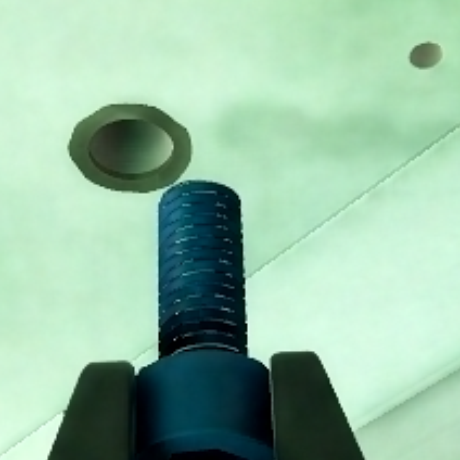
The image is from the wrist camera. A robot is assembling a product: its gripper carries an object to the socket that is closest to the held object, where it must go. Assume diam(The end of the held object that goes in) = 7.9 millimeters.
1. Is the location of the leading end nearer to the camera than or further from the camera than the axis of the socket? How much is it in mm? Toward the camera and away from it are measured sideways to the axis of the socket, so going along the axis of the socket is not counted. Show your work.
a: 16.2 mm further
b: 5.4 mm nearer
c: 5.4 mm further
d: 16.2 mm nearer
Leading end at [199, 202], socket at [131, 150]
Gap along the axis ≈ 12.7 mm
Pushed straight in, it lands at [195, 111]
Its miss has a component of 38.4 px nearer to the camera
Scale that way ≈ 7.12 px/mm
Offset = 38.4 / 7.12 = 5.4 mm
Final answer: b
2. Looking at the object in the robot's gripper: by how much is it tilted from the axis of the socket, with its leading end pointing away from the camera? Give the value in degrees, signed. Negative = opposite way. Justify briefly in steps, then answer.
If it were straight, the object would be seen about 47° from end-on
It's seen about 52° from end-on
Its back end leans 52 - 47 = 5° further from the camera, so its leading end points nearer to the camera
Final answer: -5
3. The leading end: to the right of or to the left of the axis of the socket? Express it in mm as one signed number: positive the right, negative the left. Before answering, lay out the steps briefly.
Leading end at [199, 202], socket at [131, 150]
Gap along the axis ≈ 12.7 mm
Pushed straight in, it lands at [195, 111]
Its miss has a component of 65.4 px to the right
Scale that way ≈ 9.8 px/mm
Offset = 65.4 / 9.8 = 6.7 mm
Final answer: 6.7
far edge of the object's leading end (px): [199, 227]
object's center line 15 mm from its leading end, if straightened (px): [204, 327]
